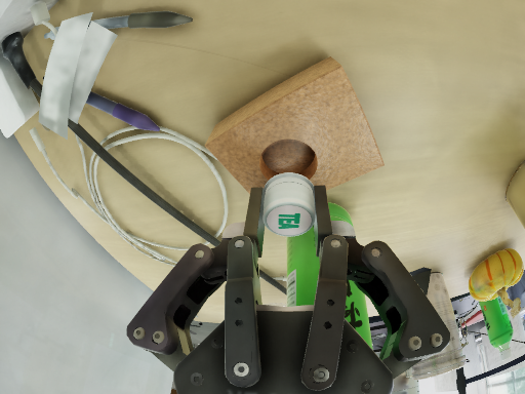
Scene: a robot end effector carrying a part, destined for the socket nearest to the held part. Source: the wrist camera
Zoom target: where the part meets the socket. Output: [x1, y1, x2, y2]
[220, 80, 370, 230]
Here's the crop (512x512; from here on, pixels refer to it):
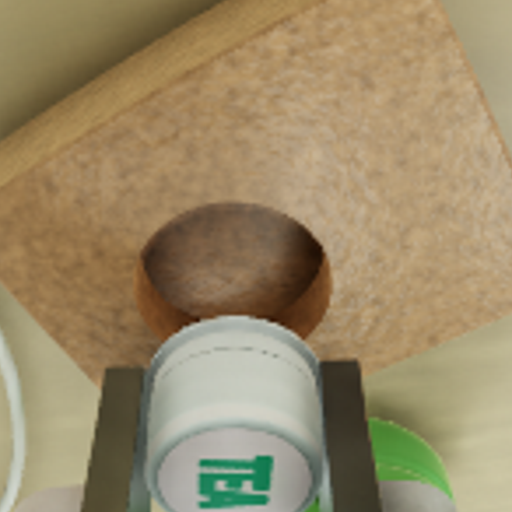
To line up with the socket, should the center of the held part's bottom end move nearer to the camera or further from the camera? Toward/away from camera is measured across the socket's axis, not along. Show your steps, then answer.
Leading end at (234, 387), socket at (232, 289)
Gap along the axis ≈ 16.0 mm
Pushed straight in, it lands at (234, 333)
Its miss has a component of 44.2 px further from the camera
Scale that way ≈ 4.08 px/mm
Offset = 44.2 / 4.08 = 10.8 mm
Final answer: nearer
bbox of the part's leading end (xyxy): [146, 315, 323, 449]
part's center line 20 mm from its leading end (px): (235, 467)
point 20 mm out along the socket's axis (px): (234, 356)
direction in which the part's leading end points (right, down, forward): [0.08, -0.67, 0.73]
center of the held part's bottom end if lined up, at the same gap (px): (234, 341)
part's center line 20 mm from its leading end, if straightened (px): (235, 468)
